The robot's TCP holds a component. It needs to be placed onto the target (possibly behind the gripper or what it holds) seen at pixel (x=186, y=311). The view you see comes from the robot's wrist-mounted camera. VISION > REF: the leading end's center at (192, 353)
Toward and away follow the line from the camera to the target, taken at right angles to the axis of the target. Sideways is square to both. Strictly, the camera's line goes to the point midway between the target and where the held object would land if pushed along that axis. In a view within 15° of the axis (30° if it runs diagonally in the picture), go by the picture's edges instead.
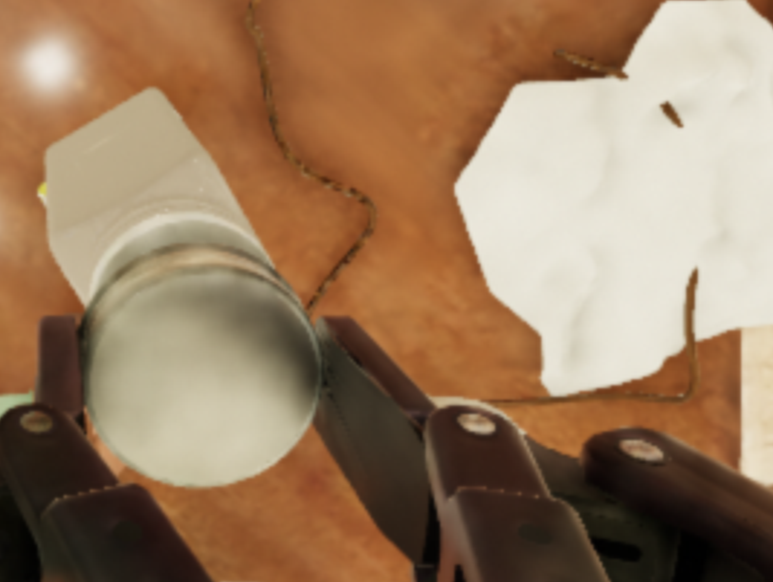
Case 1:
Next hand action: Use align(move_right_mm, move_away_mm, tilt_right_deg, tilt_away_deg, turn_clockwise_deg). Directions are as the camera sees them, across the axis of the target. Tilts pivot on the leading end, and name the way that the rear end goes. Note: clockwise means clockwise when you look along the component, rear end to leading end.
align(2.1, -2.2, 0, 2, 0)
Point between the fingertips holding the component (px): (187, 356)
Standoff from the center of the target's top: 13 mm
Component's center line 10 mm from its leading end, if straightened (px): (202, 380)
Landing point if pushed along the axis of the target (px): (180, 324)
